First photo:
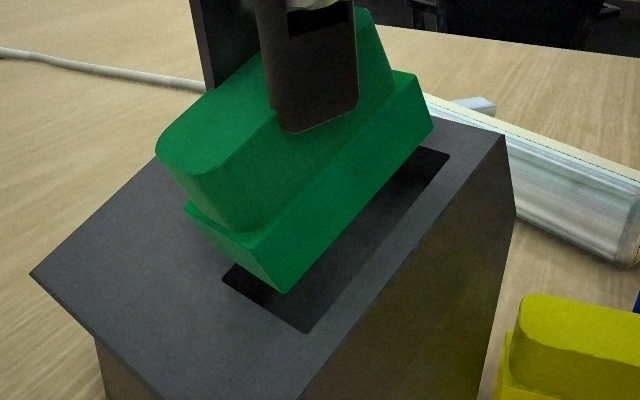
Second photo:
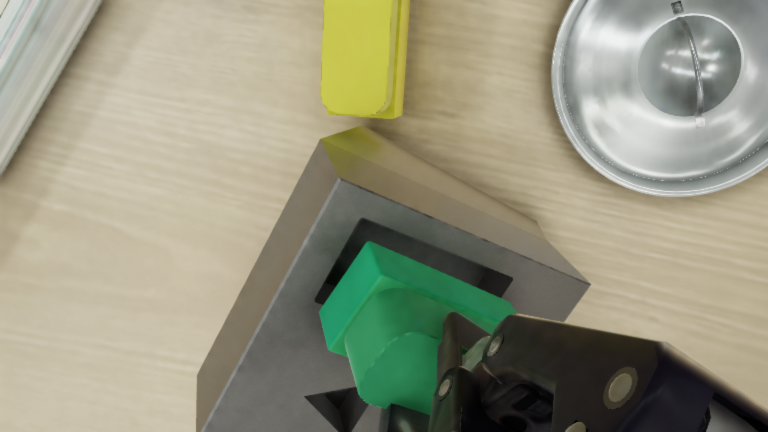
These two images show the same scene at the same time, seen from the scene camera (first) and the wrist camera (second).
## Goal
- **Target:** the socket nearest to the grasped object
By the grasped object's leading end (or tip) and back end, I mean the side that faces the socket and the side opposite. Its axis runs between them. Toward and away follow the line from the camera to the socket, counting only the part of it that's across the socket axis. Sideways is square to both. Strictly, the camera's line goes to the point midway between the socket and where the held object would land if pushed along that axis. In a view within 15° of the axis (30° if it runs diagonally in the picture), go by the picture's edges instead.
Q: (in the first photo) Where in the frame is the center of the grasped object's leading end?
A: (325, 188)

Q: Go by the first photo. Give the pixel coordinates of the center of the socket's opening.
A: (336, 217)

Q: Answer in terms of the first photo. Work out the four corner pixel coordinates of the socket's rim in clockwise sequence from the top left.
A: (359, 127), (452, 155), (306, 336), (219, 279)

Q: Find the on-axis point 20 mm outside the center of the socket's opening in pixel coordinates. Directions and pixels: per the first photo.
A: (313, 169)

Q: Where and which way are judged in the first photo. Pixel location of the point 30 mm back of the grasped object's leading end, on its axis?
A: (279, 107)

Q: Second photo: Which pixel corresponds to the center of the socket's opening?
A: (417, 289)

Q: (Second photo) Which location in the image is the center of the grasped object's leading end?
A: (418, 307)

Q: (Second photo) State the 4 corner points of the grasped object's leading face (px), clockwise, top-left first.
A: (368, 239), (511, 302), (460, 363), (317, 313)

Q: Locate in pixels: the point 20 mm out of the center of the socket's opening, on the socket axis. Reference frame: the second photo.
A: (435, 322)

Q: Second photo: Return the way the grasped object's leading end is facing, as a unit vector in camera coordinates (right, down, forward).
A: [-0.24, -0.50, 0.83]

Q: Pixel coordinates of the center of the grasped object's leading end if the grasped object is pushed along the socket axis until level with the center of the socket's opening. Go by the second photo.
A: (410, 292)

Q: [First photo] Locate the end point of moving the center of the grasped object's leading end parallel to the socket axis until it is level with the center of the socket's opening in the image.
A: (335, 210)

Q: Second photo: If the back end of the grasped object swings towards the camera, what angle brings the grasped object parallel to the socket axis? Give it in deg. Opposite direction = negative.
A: 3

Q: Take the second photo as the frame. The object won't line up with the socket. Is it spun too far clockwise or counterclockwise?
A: It's spun 3° too far clockwise.

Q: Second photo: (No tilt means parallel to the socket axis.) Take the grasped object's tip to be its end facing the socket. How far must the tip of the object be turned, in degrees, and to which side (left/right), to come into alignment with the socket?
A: 2 degrees, left

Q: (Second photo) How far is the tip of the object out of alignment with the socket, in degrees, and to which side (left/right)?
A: 2 degrees, right

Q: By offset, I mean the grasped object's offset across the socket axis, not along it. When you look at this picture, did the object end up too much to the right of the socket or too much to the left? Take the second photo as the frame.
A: left

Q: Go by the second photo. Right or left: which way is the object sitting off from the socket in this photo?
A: left

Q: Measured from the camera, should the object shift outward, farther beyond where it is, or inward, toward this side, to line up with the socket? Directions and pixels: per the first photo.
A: Inward

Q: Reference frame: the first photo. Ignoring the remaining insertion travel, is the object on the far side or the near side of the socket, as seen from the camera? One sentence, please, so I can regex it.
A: It is on the far side.

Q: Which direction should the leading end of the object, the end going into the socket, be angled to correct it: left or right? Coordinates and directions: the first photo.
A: left

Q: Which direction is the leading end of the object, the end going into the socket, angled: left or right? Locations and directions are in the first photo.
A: right
